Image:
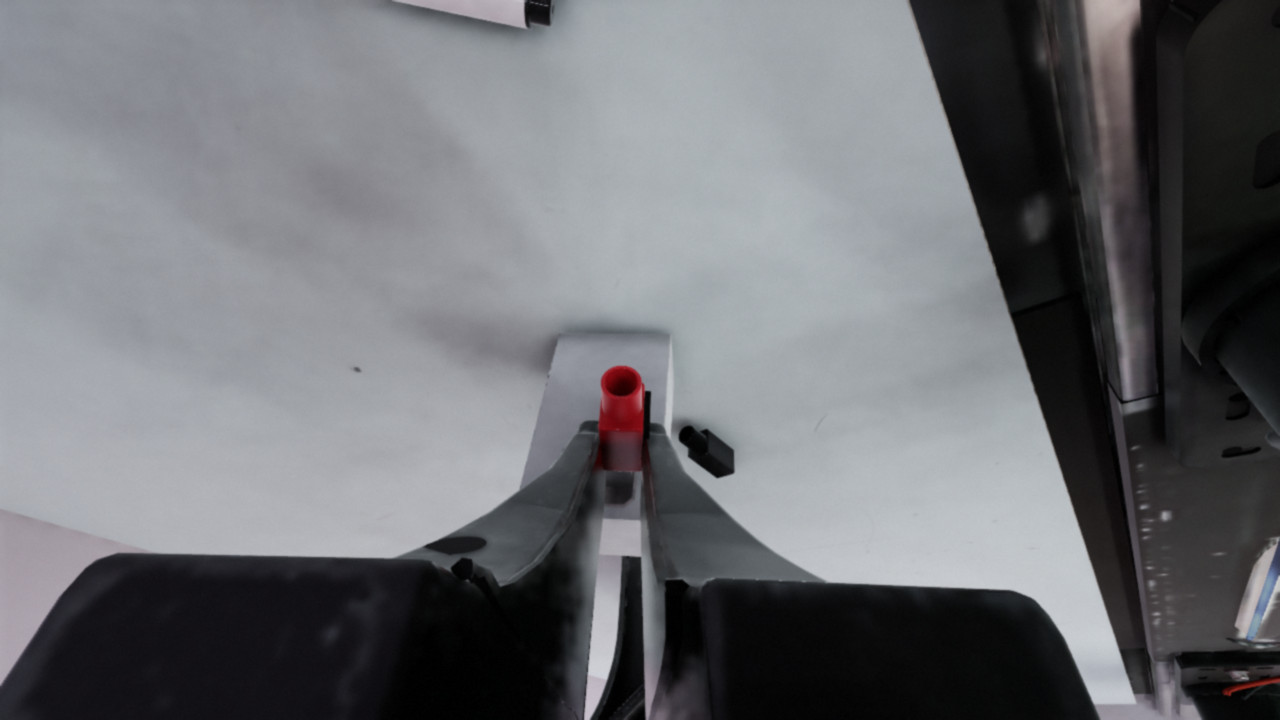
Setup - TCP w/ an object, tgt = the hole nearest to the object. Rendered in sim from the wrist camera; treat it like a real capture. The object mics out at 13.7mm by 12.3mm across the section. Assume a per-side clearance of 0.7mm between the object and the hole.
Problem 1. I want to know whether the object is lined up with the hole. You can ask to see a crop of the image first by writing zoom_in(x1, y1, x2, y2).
zoom_in(470, 340, 710, 580)
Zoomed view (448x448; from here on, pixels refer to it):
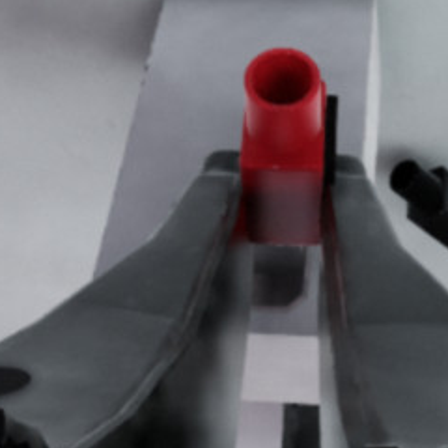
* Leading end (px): [292, 202]
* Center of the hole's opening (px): [264, 262]
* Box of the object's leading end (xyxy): [247, 160, 335, 246]
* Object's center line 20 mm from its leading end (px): [290, 133]
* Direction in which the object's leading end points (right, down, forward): [-0.01, 0.58, 0.81]
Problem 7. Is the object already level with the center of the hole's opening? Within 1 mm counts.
No
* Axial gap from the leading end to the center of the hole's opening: 21.4 mm
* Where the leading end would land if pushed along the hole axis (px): [306, 268]
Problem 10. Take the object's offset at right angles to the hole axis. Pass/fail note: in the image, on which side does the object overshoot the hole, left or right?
Right
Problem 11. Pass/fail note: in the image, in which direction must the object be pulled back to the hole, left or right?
Left
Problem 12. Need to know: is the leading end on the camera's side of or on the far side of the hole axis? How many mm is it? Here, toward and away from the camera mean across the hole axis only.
2.9 mm to the camera's side
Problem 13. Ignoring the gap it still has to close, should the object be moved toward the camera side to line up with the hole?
No
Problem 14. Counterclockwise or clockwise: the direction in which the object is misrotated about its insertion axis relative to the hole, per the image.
counterclockwise
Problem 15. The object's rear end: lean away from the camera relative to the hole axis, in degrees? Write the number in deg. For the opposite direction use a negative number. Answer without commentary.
-5
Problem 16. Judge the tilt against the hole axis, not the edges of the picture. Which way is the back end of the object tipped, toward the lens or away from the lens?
Toward the lens
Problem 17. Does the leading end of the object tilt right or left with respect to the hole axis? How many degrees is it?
4° left
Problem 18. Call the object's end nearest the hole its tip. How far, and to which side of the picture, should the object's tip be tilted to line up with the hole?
4° to the right
